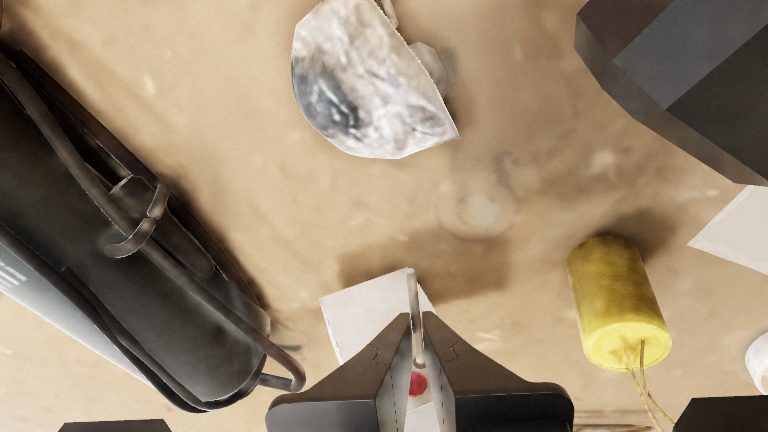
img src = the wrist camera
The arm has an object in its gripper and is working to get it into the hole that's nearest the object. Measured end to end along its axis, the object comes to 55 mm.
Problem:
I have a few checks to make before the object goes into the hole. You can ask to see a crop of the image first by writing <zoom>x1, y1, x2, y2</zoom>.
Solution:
<zoom>370, 312, 490, 432</zoom>
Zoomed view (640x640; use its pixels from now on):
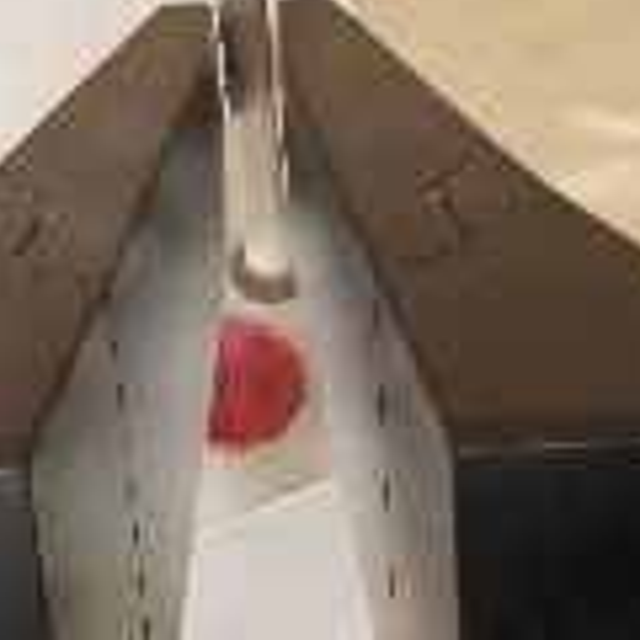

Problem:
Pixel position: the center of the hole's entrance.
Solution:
(228, 382)

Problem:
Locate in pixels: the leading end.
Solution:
(271, 280)

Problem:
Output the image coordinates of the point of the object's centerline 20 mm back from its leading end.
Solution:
(253, 118)

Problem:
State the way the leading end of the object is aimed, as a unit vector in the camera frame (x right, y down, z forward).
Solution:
[0.11, 0.79, 0.60]

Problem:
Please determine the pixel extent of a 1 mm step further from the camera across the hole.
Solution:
10.5

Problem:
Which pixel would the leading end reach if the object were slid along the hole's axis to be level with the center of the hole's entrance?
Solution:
(284, 393)

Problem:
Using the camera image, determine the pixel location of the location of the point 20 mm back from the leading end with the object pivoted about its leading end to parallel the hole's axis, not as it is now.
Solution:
(253, 120)

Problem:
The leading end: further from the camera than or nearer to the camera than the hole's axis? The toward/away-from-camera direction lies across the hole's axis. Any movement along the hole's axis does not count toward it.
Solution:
Nearer

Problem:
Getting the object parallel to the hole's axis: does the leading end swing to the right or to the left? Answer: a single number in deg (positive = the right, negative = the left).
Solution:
0
